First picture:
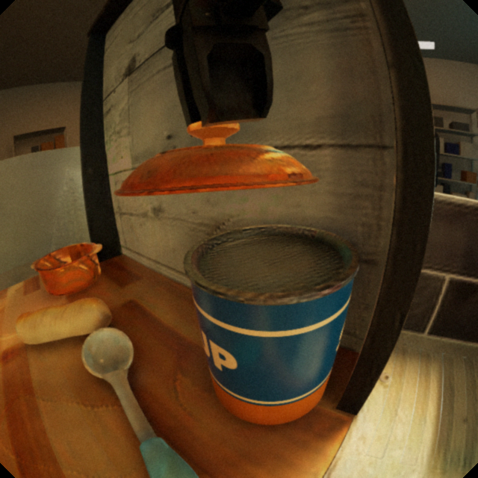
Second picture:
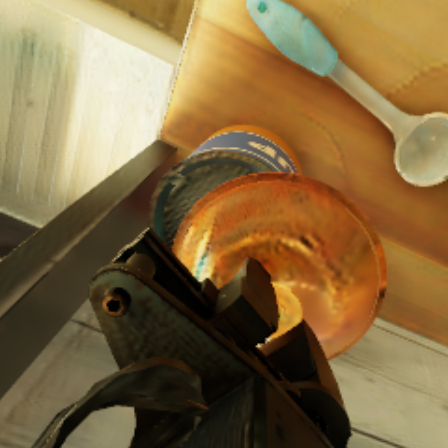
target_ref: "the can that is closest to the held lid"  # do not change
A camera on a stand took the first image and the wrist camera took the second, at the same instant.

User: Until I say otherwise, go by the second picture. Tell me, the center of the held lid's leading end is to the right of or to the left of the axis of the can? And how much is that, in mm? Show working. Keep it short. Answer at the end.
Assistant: Leading end at (277, 282), can at (225, 233)
Gap along the axis ≈ 25.6 mm
Pushed straight on, it lands at (280, 257)
Its miss has a component of 59.3 px right
Scale that way ≈ 2.33 px/mm
Offset = 59.3 / 2.33 = 25.5 mm
So: right, 25.5 mm
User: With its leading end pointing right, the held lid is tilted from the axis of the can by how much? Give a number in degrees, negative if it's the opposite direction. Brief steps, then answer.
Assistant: Leading end at (277, 282)
10 mm back along its center line: (275, 294)
If it were straight, that would be at (275, 293)
The difference has a component of 0.5 px left
At about 2.67 px/mm, that's 0.5 / 2.67 = 0.2 mm
Its tail end leans asin(0.2 / 10) = 1° that way, so its leading end points right
So: 1
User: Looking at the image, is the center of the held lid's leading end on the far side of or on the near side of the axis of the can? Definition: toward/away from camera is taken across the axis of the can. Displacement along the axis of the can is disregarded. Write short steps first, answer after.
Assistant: The second picture: leading end at (277, 282), can at (225, 233)
The first picture: leading end at (216, 180), can at (271, 248)
Let g be the gap along the axis, d the offset away from the second picture's camera, and s the offset to the right in the second picture
s ≈ 25.5 mm
In the second picture it looks 8.5 mm out along the axis: 0.37 g + 0.92 d - 0.15 s = 8.5
In the first picture it looks 28.6 mm out along the axis: 0.93 g + 0.34 d + 0.15 s = 28.6
Solving: g = 25.5 mm, d = 3.1 mm
So: far side
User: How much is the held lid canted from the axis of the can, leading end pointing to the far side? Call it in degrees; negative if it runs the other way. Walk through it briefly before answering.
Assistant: Leading end at (277, 282)
10 mm back along its center line: (275, 294)
If it were straight, that would be at (275, 293)
The difference has a component of 0.5 px to the far side
At about 2.41 px/mm, that's 0.5 / 2.41 = 0.2 mm
Its tail end leans asin(0.2 / 10) = 1° that way, so its leading end points to the near side
So: -1
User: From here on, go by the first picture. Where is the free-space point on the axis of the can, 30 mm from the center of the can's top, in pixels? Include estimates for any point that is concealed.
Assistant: (268, 168)
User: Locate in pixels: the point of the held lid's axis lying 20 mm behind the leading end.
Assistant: (213, 134)
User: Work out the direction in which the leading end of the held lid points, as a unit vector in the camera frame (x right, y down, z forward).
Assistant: [0.04, 0.95, 0.32]
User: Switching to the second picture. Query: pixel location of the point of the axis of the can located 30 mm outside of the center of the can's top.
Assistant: (213, 261)
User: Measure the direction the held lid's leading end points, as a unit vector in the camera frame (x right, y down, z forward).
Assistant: [0.08, -0.54, 0.84]
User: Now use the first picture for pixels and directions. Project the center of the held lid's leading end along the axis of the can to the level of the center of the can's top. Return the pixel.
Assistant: (221, 238)
